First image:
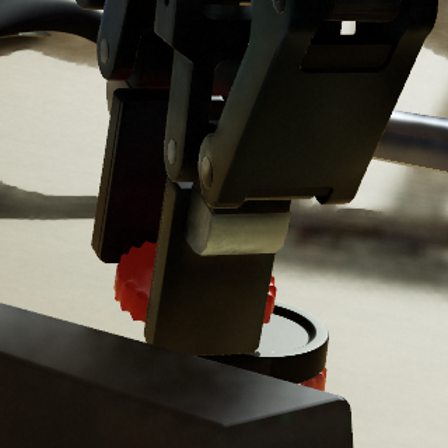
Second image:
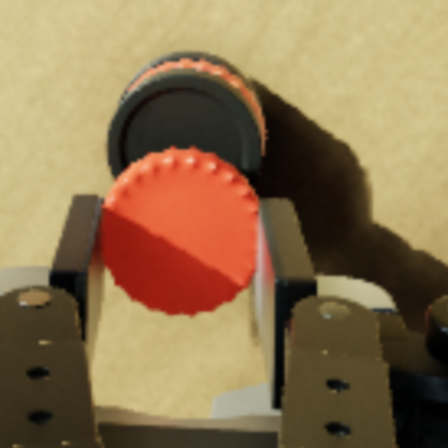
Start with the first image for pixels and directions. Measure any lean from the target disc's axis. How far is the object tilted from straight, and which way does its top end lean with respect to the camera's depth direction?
6 degrees, top end toward the camera
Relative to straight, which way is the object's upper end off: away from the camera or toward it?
Its upper end is off toward the camera.
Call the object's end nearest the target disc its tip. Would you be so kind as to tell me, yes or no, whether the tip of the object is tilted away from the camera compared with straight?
Yes
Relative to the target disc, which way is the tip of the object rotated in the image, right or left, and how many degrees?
Left, 3 degrees
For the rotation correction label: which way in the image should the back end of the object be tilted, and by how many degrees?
Left, 3°
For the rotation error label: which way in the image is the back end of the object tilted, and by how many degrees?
Right, 3°
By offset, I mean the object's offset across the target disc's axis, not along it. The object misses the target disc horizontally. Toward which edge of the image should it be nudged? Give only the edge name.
right
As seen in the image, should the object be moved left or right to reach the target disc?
Right
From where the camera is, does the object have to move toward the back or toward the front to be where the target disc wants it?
back
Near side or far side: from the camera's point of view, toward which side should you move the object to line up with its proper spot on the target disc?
Far side
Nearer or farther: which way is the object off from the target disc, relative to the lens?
Nearer
